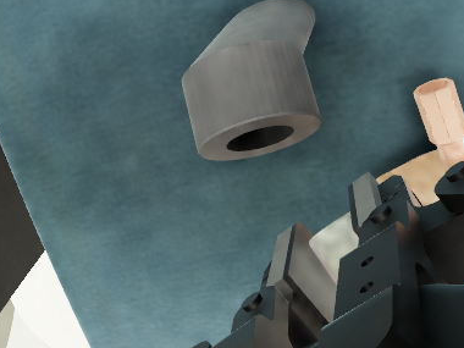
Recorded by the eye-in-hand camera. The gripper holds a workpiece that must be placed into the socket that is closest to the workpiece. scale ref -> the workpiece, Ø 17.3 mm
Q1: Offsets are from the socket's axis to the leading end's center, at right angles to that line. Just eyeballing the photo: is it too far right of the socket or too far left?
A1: It's too far right.
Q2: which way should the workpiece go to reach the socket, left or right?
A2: left
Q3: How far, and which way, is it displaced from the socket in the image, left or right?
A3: 13 mm right
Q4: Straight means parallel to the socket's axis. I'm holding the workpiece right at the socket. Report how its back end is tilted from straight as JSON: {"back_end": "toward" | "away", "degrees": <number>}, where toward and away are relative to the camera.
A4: {"back_end": "away", "degrees": 3}
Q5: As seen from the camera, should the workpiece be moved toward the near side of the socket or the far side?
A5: near
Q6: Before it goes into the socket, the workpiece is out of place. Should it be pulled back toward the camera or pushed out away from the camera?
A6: Pulled back
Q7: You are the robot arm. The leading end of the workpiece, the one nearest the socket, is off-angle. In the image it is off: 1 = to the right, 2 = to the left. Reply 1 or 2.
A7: 2
